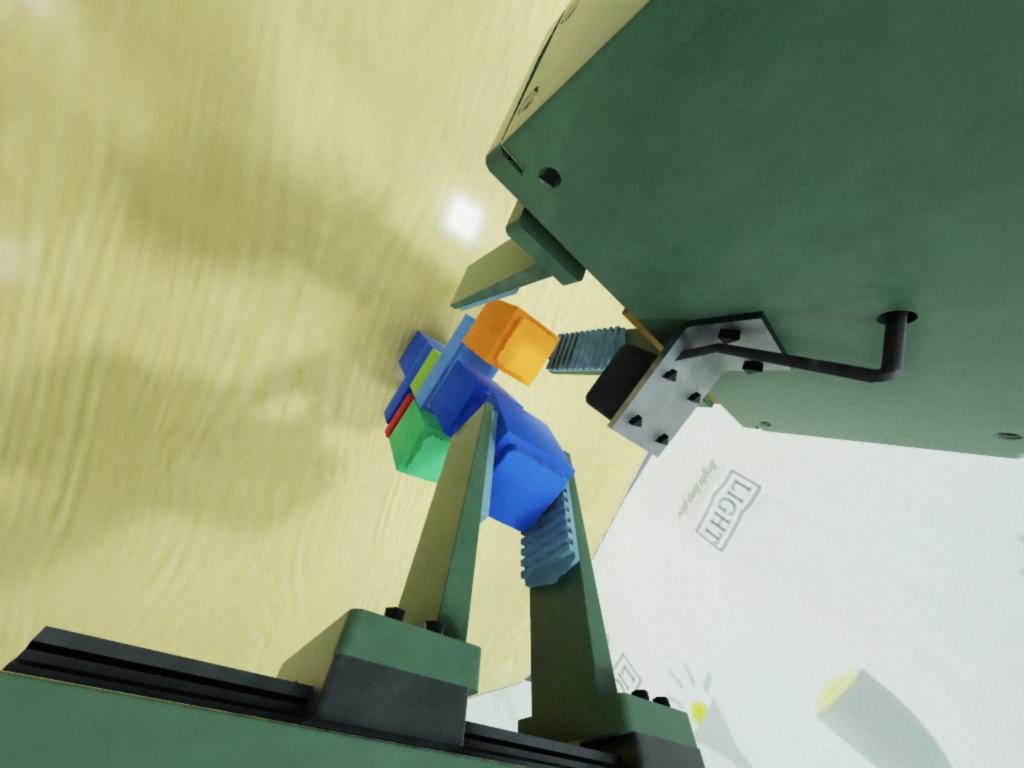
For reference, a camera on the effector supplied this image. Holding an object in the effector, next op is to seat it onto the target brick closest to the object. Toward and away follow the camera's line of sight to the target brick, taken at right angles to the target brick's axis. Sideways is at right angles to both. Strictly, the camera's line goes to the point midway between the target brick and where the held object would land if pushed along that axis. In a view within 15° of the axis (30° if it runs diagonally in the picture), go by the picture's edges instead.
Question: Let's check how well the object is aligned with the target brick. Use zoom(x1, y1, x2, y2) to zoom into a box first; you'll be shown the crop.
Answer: zoom(440, 370, 610, 540)
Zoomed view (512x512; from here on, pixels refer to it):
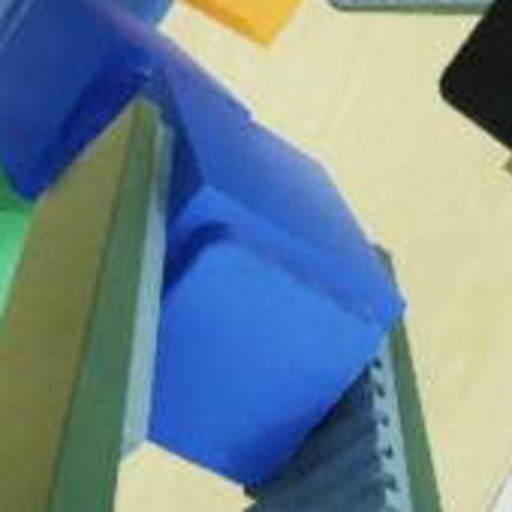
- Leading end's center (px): (183, 194)
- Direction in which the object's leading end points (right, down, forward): [-0.18, -0.34, 0.92]
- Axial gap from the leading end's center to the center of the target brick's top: 17.4 mm
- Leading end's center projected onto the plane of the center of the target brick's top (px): (143, 144)
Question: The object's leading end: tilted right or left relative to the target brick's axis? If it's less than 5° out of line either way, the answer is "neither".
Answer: Right
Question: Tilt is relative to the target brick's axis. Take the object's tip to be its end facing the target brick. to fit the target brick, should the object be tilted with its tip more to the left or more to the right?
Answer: left
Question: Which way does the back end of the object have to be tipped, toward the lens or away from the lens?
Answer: Away from the lens
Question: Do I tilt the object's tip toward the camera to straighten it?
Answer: Yes.
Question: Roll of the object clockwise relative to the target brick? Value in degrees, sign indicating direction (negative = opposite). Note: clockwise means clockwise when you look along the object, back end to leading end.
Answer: +1
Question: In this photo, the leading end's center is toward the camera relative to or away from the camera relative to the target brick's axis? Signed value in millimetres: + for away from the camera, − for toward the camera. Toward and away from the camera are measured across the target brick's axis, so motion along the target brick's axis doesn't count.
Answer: -4.0
